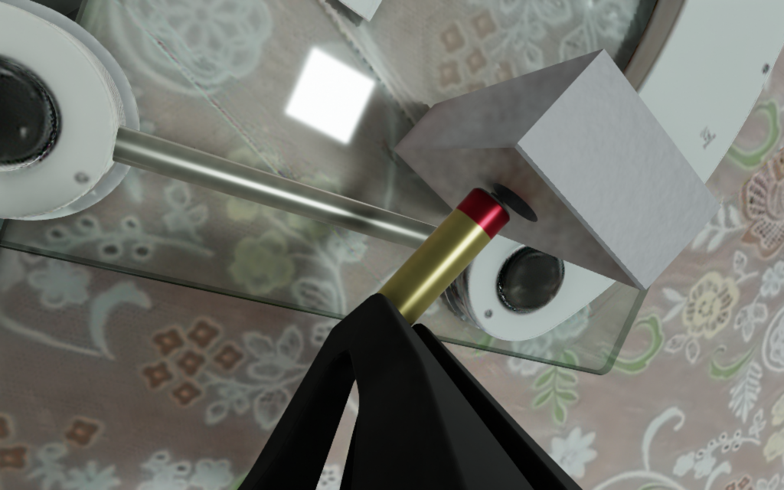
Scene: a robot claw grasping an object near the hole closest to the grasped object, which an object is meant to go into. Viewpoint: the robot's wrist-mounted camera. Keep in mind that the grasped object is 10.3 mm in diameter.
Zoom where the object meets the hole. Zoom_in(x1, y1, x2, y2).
zoom_in(350, 130, 590, 370)
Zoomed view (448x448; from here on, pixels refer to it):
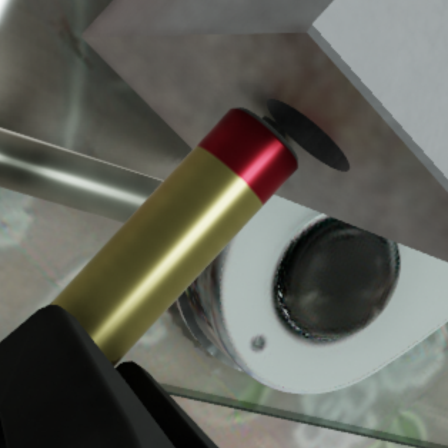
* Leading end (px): [275, 126]
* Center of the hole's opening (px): [307, 135]
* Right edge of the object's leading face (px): [306, 154]
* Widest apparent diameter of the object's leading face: 82 px
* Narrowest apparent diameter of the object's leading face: 18 px
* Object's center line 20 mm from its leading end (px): [156, 254]
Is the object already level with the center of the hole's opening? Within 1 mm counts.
Yes
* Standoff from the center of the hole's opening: 1 mm
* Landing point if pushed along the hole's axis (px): [278, 123]
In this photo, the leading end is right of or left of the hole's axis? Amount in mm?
3 mm left
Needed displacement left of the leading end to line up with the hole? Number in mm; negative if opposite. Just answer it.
-3
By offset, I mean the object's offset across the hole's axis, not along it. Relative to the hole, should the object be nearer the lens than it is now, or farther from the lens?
Nearer
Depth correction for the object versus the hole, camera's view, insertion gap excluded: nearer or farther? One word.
nearer
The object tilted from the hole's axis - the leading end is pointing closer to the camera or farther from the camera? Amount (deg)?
1° closer
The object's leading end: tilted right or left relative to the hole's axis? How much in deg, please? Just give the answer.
0°
